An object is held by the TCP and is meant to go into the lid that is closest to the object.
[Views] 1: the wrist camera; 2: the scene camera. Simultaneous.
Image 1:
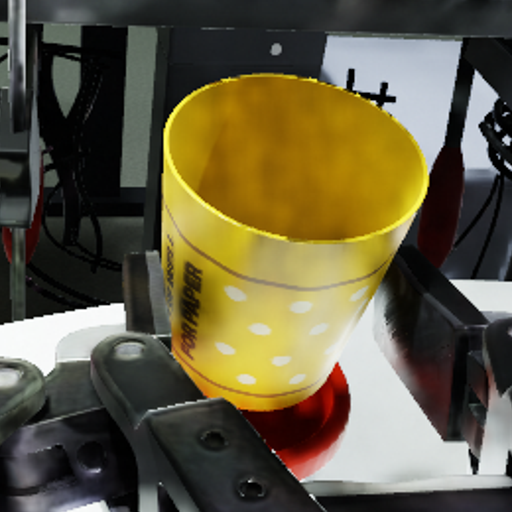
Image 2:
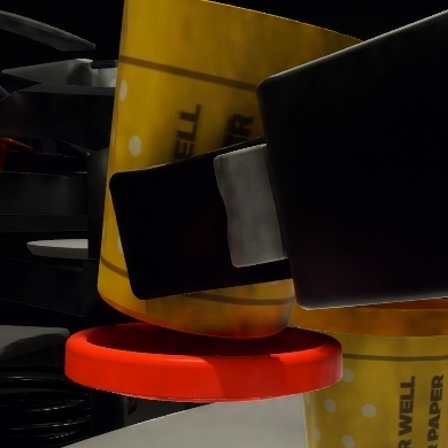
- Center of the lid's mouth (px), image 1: (232, 374)
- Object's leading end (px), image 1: (247, 340)
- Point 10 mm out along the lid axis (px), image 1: (237, 337)
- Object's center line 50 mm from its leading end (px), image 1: (290, 170)
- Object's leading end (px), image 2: (192, 310)
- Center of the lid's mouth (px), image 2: (206, 338)
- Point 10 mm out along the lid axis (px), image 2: (206, 284)
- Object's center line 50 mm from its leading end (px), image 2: (246, 49)
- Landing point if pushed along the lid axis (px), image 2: (191, 333)
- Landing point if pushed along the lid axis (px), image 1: (244, 356)
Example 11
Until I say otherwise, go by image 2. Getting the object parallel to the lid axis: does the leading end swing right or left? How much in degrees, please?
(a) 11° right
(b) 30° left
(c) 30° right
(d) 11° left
a
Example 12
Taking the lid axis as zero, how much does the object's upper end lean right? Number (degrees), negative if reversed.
11
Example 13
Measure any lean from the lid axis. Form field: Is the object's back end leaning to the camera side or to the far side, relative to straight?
The back end leans 8° to the camera side.
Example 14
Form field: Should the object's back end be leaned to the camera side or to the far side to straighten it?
The back end should be leaned 8° to the far side.
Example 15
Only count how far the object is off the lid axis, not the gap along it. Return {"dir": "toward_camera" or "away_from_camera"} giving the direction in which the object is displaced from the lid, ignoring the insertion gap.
{"dir": "away_from_camera"}
